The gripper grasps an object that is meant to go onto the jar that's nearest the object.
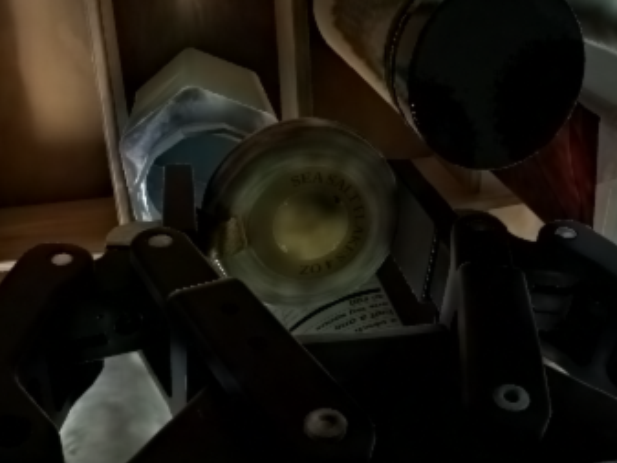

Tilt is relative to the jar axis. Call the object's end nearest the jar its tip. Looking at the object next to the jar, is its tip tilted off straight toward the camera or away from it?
Its tip is tilted off away from the camera.
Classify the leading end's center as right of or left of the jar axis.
Right
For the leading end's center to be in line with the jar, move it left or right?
Left
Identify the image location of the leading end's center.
[300, 213]
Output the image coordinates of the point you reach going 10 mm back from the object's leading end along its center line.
[308, 231]
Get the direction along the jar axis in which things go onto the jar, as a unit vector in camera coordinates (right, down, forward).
[-0.04, -0.33, 0.94]
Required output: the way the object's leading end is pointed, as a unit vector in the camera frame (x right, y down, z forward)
[-0.04, -0.27, 0.96]
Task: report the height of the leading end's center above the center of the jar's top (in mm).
20.2 mm
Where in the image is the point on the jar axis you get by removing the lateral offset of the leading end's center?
[216, 238]
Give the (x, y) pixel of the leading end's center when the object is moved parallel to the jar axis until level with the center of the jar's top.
[286, 180]
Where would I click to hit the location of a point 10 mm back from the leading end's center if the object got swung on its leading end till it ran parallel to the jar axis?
[308, 233]
